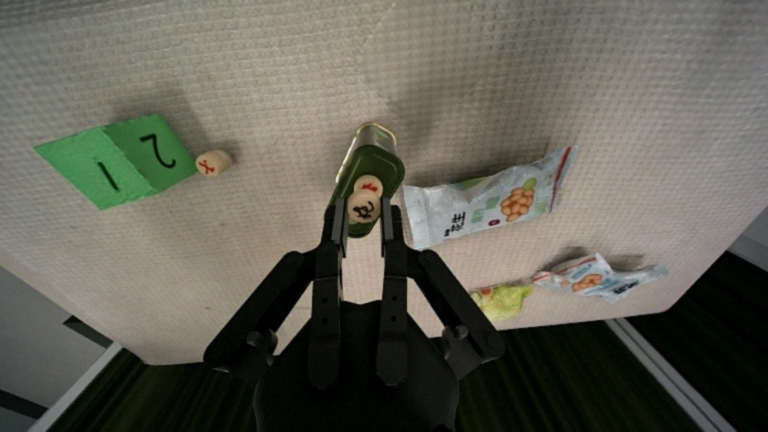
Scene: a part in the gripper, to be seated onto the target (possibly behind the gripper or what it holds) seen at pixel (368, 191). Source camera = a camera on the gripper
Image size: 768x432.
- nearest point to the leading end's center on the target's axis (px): (367, 208)
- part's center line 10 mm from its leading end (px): (364, 209)
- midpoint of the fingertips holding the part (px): (363, 212)
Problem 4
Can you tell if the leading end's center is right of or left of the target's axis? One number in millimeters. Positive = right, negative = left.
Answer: -3
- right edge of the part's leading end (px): (380, 203)
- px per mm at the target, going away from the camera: 1.0
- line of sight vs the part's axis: 30 degrees
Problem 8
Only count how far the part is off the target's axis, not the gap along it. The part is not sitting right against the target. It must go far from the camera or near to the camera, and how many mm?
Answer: Far from the camera, by 5 mm.
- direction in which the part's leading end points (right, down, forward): [-0.04, -0.55, 0.83]
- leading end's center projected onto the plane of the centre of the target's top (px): (365, 186)
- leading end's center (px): (364, 202)
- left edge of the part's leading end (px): (348, 201)
